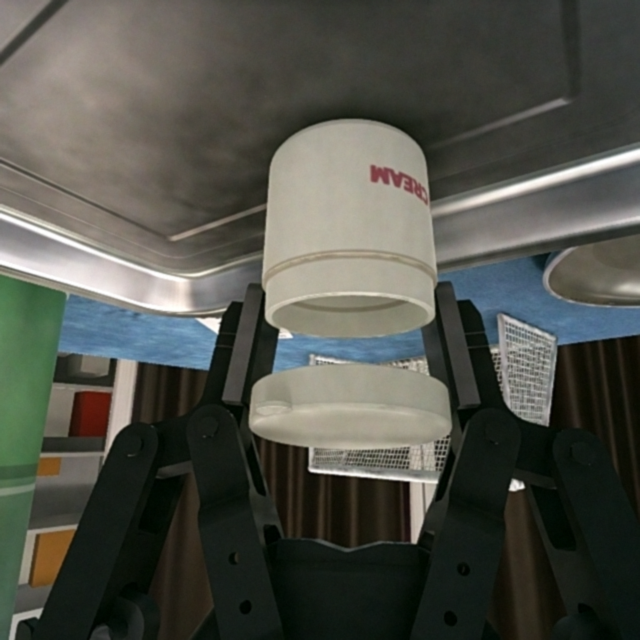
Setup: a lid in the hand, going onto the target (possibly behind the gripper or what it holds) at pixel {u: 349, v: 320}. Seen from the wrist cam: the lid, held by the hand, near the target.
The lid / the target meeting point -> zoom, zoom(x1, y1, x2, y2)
zoom(220, 230, 500, 510)
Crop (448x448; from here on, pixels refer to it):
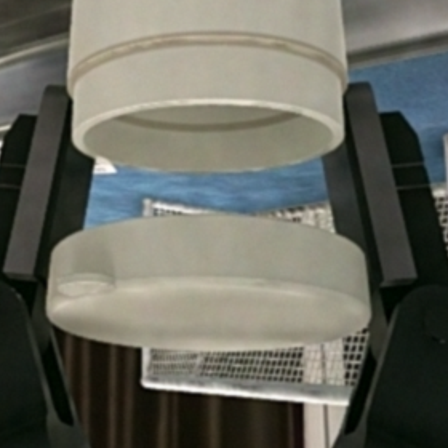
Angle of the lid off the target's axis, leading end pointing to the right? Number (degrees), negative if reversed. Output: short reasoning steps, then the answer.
Leading end at (205, 265)
10 mm back along its center line: (206, 323)
If it were straight, that would be at (206, 324)
The difference has a component of 0.7 px to the left
At about 5.96 px/mm, that's 0.7 / 5.96 = 0.1 mm
Its tail end leans asin(0.1 / 10) = 1° that way, so its leading end points to the right
Answer: +1
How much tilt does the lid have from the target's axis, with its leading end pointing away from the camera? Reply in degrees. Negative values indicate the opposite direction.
+10
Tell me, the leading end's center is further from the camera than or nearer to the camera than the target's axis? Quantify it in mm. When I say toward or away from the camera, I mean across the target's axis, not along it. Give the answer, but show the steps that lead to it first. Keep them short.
Leading end at (205, 265), target at (206, 144)
Gap along the axis ≈ 19.5 mm
Pushed straight on, it lands at (204, 156)
Its miss has a component of 12.0 px further from the camera
Scale that way ≈ 1.47 px/mm
Offset = 12.0 / 1.47 = 8.2 mm
Answer: 8.2 mm further
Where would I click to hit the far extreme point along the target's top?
(206, 174)
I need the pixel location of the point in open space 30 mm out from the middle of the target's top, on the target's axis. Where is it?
(208, 327)
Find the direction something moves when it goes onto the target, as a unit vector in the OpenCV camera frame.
[0.01, -0.96, 0.27]
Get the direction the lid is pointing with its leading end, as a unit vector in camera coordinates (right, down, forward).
[0.03, -0.90, 0.43]
